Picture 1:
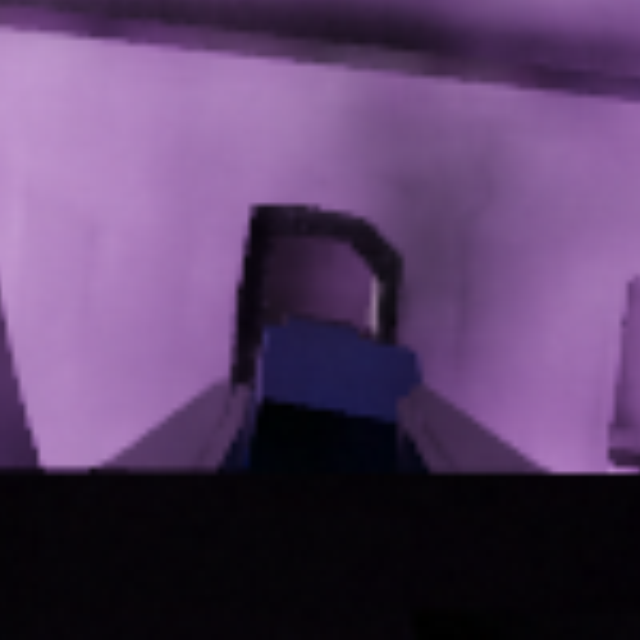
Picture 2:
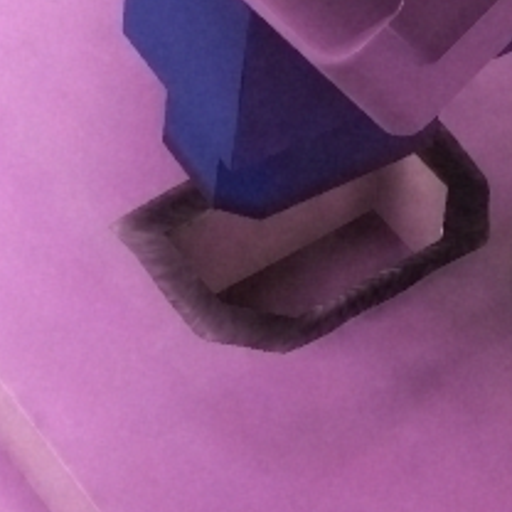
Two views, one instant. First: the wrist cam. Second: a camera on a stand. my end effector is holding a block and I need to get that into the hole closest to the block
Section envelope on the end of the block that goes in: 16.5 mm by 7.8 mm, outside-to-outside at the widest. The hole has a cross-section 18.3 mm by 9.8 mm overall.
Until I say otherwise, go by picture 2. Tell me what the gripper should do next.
Turn the block 3.7 degrees counterclockwise, as seen from its tail end. Move the block 0.0012 m right and 0.0015 m farther from the camera. Then slide it straight in.
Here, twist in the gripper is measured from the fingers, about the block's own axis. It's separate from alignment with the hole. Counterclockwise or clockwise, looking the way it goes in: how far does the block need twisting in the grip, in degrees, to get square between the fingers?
counterclockwise, 9.5 degrees
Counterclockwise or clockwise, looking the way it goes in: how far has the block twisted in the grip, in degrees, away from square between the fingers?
clockwise, 9.5 degrees
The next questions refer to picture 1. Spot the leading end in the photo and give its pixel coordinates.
(316, 420)
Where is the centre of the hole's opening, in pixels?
(317, 342)
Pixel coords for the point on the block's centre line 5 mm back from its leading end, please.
(316, 444)
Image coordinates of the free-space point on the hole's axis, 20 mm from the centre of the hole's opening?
(314, 436)
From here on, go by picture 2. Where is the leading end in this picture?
(309, 137)
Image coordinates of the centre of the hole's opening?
(320, 225)
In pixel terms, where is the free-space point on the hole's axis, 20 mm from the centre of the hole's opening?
(339, 47)
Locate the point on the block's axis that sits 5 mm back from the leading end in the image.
(316, 91)
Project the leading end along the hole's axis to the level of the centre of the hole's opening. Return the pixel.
(299, 241)
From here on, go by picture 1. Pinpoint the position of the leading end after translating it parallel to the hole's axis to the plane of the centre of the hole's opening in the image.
(318, 364)
